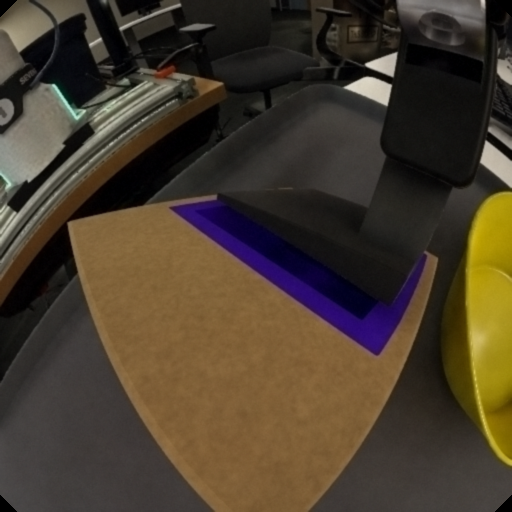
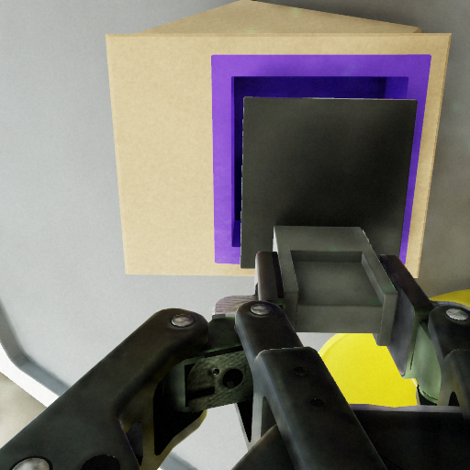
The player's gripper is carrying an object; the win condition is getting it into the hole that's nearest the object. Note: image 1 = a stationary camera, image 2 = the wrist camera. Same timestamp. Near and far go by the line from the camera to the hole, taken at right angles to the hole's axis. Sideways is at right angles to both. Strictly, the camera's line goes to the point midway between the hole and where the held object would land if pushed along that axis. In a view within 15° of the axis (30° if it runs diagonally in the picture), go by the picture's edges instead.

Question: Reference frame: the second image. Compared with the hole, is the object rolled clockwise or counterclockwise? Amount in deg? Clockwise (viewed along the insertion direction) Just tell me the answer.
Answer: clockwise, 1°
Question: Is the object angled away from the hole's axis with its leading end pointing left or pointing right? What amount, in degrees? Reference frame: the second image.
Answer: left, 1°
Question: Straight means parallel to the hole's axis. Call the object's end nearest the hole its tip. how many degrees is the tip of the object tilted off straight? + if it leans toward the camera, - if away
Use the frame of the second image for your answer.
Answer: +2°
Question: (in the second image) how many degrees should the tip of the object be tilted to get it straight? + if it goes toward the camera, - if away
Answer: -2°
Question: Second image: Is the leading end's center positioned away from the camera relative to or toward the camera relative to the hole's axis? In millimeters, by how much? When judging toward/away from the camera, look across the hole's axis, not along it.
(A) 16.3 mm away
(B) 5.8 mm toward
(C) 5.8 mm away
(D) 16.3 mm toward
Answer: C
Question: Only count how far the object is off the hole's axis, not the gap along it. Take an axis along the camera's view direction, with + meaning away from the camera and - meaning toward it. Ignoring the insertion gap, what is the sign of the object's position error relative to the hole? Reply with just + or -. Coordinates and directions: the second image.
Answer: +
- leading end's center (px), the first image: (336, 226)
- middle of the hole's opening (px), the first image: (317, 231)
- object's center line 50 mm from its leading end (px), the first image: (378, 86)
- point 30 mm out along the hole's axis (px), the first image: (339, 148)
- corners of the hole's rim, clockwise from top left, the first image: (193, 210), (296, 196), (412, 251), (363, 321)
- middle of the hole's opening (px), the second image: (314, 167)
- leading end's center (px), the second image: (322, 184)
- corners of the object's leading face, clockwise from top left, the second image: (243, 96), (415, 99), (392, 262), (240, 259)
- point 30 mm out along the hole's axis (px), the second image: (325, 191)
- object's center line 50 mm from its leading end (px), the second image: (349, 239)
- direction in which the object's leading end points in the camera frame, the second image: [0.01, -0.39, 0.92]
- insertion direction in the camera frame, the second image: [0.03, -0.36, 0.93]
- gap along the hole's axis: 4.0 mm
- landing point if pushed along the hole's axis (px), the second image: (321, 181)
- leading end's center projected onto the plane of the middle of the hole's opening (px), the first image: (332, 236)
